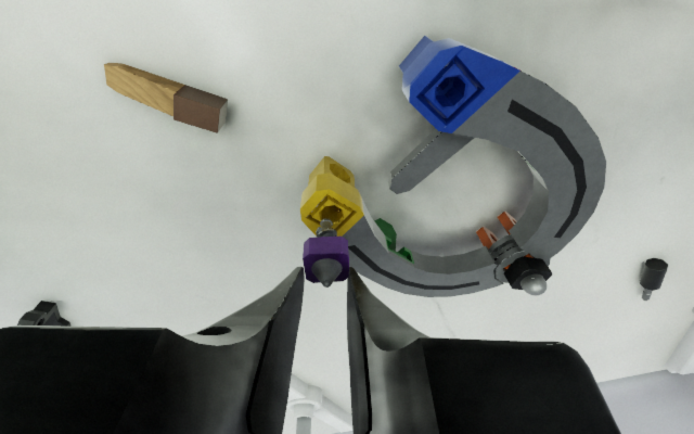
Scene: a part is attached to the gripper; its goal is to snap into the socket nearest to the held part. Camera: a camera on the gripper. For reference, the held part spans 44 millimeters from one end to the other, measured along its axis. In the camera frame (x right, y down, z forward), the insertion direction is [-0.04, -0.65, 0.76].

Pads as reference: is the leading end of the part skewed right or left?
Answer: left
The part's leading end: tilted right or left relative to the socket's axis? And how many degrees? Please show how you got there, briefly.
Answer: Leading end at (326, 220)
30 mm back along its center line: (326, 261)
If it were straight, that would be at (325, 262)
The difference has a component of 1.4 px right
At about 2.09 px/mm, that's 1.4 / 2.09 = 0.7 mm
Its rear end leans asin(0.7 / 30) = 1° that way, so its leading end points left
So: left, 1 degree
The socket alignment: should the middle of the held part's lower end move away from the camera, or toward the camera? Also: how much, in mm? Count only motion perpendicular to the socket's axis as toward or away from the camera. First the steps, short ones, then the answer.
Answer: Leading end at (326, 220), socket at (331, 215)
Gap along the axis ≈ 1.5 mm
Pushed straight in, it lands at (326, 219)
Its miss has a component of 4.2 px away from the camera
Scale that way ≈ 1.36 px/mm
Offset = 4.2 / 1.36 = 3.1 mm
So: toward, 3.1 mm
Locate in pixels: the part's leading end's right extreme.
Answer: (332, 220)
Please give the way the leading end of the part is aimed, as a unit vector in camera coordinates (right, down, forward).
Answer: [-0.06, -0.65, 0.76]
